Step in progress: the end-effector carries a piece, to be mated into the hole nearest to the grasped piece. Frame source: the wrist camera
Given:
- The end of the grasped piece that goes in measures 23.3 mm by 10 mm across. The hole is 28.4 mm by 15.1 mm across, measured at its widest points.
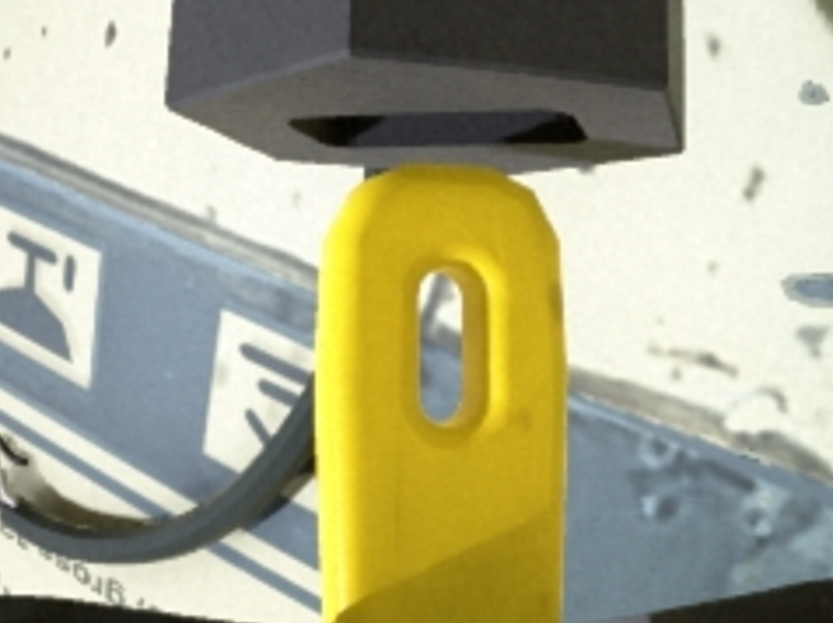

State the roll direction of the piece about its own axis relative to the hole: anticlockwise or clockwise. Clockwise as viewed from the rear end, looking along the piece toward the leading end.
clockwise

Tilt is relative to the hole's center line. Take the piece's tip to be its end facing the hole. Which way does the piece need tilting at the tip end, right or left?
Right

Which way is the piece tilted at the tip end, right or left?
Left

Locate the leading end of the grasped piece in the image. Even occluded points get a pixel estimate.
(441, 169)

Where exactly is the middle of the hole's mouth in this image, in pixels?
(439, 130)

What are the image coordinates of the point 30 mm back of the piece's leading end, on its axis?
(441, 475)

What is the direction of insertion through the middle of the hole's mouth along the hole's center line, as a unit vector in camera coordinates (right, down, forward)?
[0.03, -1.00, 0.02]

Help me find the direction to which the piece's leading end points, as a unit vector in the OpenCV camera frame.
[0.00, -1.00, 0.01]

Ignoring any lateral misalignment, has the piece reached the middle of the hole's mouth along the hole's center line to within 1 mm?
no

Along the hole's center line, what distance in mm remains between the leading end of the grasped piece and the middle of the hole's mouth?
3.9 mm

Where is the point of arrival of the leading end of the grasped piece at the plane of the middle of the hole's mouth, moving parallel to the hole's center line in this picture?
(442, 131)
